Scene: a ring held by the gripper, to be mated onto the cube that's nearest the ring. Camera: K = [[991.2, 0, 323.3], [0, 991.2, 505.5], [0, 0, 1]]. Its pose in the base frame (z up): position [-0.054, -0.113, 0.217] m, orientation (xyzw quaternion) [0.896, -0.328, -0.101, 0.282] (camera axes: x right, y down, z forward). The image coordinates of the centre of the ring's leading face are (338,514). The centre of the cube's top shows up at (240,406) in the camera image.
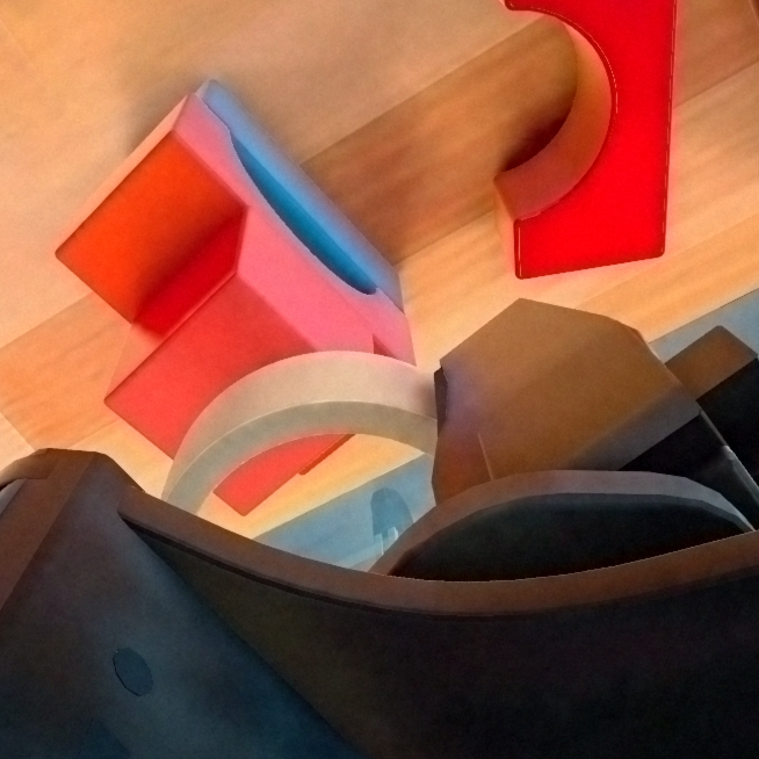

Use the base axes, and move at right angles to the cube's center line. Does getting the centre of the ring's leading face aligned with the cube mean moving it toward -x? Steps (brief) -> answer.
Move to the right ≈ -13.7 mm, along [0.72, -0.70, 0.00]
Move further from the camera ≈ 4.3 mm, along [-0.70, -0.72, 0.00]
x: -13.7 × 0.72 + 4.3 × -0.7 = -12.9 mm
=> yes
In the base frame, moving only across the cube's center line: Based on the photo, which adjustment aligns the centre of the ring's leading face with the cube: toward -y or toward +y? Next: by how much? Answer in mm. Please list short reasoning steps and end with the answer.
Move to the right ≈ -13.7 mm, along [0.72, -0.70, 0.00]
Move further from the camera ≈ 4.3 mm, along [-0.70, -0.72, 0.00]
y: -13.7 × -0.7 + 4.3 × -0.72 = 6.5 mm
=> 6.5 mm +y
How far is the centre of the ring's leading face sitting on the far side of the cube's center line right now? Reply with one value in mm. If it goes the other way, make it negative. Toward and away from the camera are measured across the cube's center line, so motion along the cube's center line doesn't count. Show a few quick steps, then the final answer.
Leading end at (338,514), cube at (240,406)
Gap along the axis ≈ 32.3 mm
Pushed straight on, it lands at (335,386)
Its miss has a component of 25.9 px nearer to the camera
Scale that way ≈ 6.03 px/mm
Offset = 25.9 / 6.03 = 4.3 mm
=> -4.3
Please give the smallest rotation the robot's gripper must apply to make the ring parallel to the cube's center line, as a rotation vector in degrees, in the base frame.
[6, -5, 0]
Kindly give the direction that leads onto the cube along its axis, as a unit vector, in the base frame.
[0.00, 0.00, -1.00]
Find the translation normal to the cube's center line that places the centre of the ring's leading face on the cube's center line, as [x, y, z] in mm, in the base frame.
[-12.9, 6.5, 0.0]
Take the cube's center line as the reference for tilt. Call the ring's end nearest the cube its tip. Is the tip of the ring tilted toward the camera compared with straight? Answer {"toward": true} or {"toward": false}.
{"toward": false}
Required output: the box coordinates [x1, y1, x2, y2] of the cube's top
[98, 271, 381, 521]
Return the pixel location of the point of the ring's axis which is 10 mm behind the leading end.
(340,557)
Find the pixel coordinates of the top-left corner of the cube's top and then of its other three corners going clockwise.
(98,403), (236,271), (381,409), (243,521)
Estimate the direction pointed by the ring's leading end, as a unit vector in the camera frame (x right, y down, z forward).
[0.00, -0.46, 0.89]
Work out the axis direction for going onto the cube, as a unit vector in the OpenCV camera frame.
[0.00, -0.57, 0.82]
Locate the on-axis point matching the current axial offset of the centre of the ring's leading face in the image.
(222,537)
